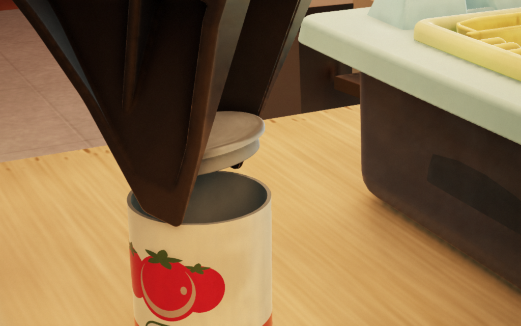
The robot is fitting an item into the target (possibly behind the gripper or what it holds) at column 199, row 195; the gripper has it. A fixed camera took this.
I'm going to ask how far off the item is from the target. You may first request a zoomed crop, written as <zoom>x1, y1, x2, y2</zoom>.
<zoom>80, 50, 320, 290</zoom>
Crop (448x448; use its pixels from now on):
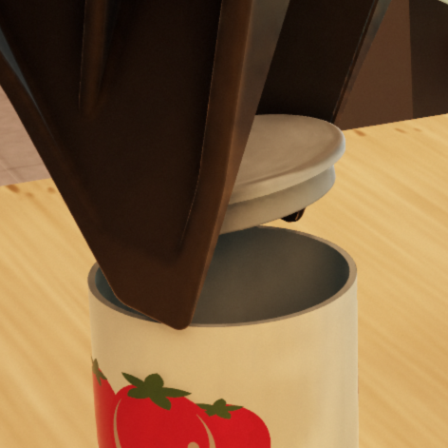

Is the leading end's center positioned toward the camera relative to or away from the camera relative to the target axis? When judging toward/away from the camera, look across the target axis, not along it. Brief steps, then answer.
Leading end at [211, 197], target at [222, 272]
Gap along the axis ≈ 12.5 mm
Pushed straight in, it lands at [213, 268]
Its miss has a component of 4.3 px away from the camera
Scale that way ≈ 2.3 px/mm
Offset = 4.3 / 2.3 = 1.9 mm
Answer: Away

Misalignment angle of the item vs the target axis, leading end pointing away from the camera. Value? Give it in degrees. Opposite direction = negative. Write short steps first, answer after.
If it were straight, the item would be seen about 70° from end-on
It's seen about 73° from end-on
Its upper end leans 73 - 70 = 3° away from the camera, so its leading end points toward the camera
Answer: -3

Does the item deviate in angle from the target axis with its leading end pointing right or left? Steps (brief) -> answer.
Leading end at [211, 197]
10 mm back along its center line: [200, 138]
If it were straight, that would be at [208, 139]
The difference has a component of 8.2 px left
At about 6.21 px/mm, that's 8.2 / 6.21 = 1.3 mm
Its upper end leans asin(1.3 / 10) = 7° that way, so its leading end points right
Answer: Right
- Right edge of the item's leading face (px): [335, 176]
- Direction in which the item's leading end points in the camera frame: [0.15, 0.94, 0.31]
